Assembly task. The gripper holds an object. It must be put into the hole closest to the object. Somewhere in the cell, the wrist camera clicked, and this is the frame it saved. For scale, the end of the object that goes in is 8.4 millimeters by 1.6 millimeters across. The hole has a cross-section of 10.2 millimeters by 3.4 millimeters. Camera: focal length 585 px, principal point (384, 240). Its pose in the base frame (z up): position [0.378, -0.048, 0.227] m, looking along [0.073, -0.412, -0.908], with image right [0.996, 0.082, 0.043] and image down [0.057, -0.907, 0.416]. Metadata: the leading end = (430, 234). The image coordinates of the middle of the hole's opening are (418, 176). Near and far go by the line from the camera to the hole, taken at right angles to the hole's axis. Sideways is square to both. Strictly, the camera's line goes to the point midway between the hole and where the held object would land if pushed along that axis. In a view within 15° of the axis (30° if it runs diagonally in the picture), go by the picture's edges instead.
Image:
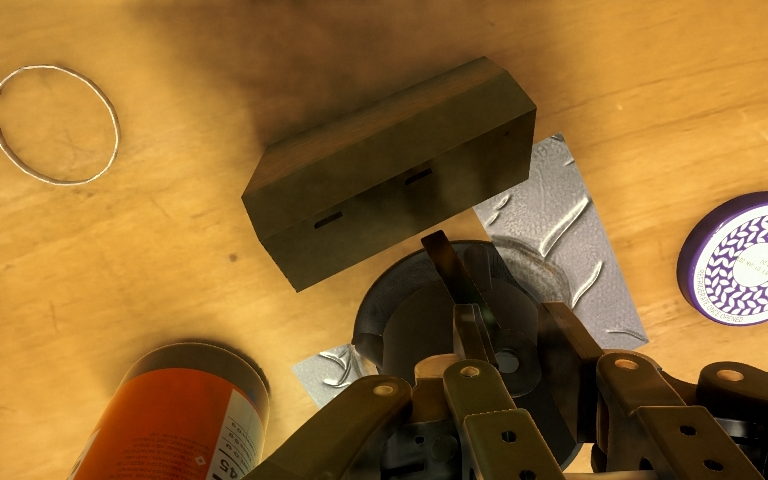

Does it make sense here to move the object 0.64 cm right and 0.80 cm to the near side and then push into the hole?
Not yet. Tilt the object's back end 2.6° to the near side, pivoting on its leading end. Turn it 6.3° counterclockwise, as seen from its back end. Then make that move, and slide it straight in.

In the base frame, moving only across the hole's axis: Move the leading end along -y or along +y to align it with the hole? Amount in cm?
+y, 0.91 cm

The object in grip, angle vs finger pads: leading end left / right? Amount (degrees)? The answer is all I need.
left, 23.9°

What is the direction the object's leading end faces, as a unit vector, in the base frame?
[-0.44, 0.50, -0.75]

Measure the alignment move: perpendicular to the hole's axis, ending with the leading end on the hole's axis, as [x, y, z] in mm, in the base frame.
[2.0, 9.1, 4.4]

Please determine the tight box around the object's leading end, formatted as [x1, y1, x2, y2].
[419, 228, 441, 239]

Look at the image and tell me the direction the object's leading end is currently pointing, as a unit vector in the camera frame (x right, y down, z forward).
[-0.43, -0.79, 0.44]

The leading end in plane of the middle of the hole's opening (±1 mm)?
no

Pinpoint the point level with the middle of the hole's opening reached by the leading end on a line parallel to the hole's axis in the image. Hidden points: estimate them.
(408, 197)
